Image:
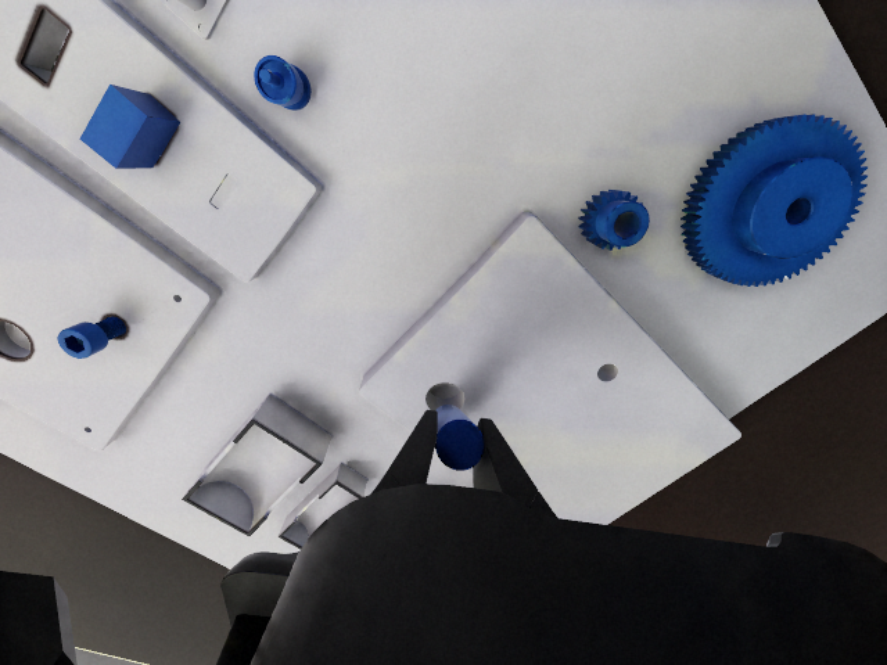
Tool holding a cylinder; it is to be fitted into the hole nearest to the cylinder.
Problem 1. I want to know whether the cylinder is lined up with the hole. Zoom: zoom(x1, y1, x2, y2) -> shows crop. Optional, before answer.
zoom(340, 310, 580, 550)
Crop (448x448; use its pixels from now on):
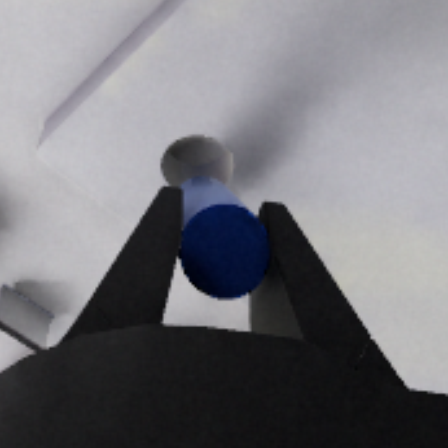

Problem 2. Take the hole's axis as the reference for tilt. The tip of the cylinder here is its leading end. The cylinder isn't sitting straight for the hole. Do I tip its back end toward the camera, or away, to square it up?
Away

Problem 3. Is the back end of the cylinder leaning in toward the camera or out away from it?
toward

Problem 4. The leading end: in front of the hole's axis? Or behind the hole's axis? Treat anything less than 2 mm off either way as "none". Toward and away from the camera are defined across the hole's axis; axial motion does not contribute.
behind

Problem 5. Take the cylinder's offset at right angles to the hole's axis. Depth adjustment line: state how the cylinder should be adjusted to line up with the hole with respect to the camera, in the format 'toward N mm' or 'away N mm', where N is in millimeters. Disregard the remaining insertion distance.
toward 6.4 mm

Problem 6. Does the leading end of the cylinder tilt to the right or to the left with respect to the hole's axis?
left

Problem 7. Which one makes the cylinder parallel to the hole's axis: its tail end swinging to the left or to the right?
left
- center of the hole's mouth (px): [197, 166]
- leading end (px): [202, 210]
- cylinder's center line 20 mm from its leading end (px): [210, 224]
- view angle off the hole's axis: 33.4°
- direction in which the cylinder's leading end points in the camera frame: [-0.07, 0.09, 0.99]
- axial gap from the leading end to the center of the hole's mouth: 8.9 mm
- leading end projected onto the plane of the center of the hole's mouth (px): [202, 188]
